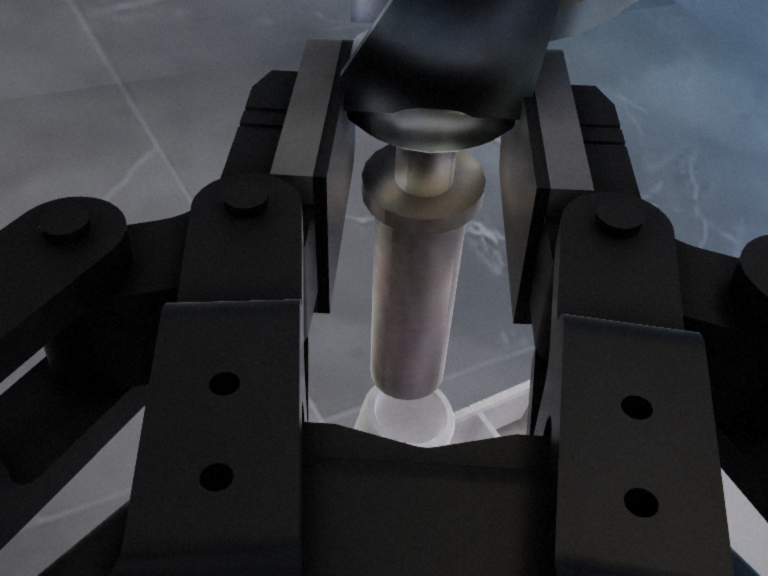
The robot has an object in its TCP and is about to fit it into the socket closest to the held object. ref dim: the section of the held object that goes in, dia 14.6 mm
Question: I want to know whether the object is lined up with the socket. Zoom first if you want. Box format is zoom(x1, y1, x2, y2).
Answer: zoom(210, 170, 560, 520)
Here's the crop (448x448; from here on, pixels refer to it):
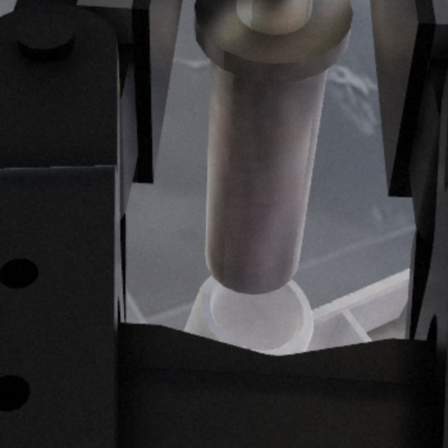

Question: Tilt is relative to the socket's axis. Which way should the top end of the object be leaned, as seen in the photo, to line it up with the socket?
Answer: Right

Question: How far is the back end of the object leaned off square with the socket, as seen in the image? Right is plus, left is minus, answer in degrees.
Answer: -8.2°

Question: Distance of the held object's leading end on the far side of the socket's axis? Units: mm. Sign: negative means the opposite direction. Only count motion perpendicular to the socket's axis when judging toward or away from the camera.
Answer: -2.3

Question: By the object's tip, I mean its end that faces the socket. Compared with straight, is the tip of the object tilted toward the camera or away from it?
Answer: The tip is tilted 5.6° away from the camera.

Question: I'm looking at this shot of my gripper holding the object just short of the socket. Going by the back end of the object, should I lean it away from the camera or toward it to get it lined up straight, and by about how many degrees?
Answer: Away from the camera, 5.6°

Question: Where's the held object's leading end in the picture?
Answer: [251, 264]

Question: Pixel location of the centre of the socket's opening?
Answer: [257, 308]

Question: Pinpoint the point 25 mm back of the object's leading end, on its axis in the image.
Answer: [263, 161]

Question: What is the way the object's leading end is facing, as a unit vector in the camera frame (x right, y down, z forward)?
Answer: [-0.05, 0.65, 0.76]

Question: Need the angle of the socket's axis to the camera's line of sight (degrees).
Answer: 37.8

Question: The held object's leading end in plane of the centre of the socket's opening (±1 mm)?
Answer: no

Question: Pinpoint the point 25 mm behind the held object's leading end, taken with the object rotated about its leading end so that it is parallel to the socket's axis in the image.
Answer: [293, 157]

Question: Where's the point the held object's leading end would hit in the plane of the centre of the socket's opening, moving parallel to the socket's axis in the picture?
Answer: [233, 311]

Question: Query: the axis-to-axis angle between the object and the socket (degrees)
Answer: 9.9
